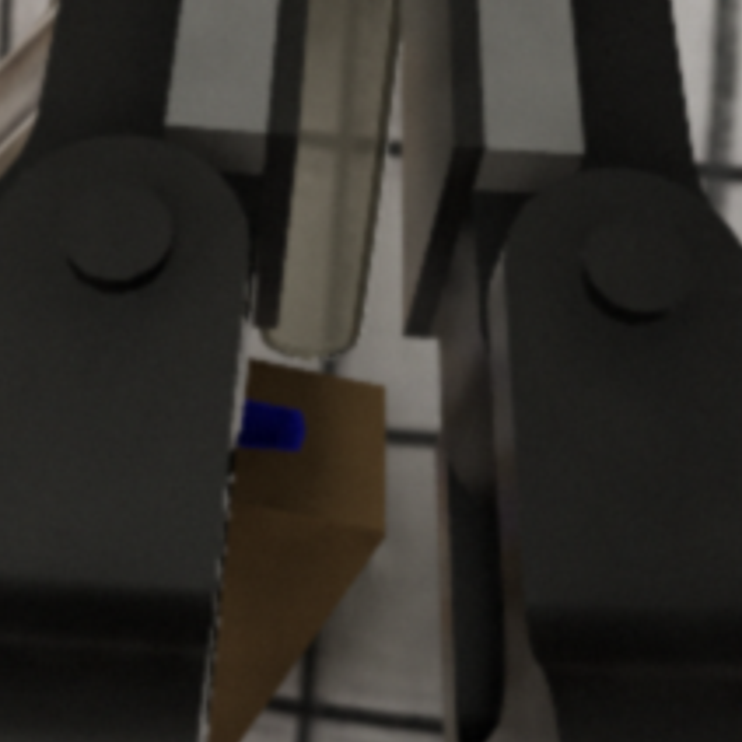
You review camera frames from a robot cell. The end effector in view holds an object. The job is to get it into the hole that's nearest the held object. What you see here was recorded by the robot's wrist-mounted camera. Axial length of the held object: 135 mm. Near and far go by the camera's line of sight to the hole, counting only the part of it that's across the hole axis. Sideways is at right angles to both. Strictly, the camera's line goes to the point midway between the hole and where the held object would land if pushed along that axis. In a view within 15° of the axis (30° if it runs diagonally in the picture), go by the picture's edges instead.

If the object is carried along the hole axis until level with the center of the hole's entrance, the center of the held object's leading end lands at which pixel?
(305, 362)
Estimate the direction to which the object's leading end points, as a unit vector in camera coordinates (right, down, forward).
[-0.08, 0.72, 0.69]
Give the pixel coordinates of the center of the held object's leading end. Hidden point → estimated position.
(307, 358)
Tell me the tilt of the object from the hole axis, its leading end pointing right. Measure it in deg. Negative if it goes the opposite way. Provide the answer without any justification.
13
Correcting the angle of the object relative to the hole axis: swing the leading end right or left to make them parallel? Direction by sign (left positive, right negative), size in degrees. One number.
13
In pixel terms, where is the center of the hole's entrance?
(231, 420)
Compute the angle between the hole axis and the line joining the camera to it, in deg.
35
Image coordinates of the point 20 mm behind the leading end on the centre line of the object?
(319, 235)
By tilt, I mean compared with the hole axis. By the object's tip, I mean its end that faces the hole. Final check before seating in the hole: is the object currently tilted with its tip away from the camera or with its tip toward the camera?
It is tilted with its tip 7° away from the camera.
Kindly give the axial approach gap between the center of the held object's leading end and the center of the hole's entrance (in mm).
0.7
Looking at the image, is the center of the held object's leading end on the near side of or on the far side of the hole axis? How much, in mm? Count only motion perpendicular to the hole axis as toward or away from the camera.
10.4 mm to the far side
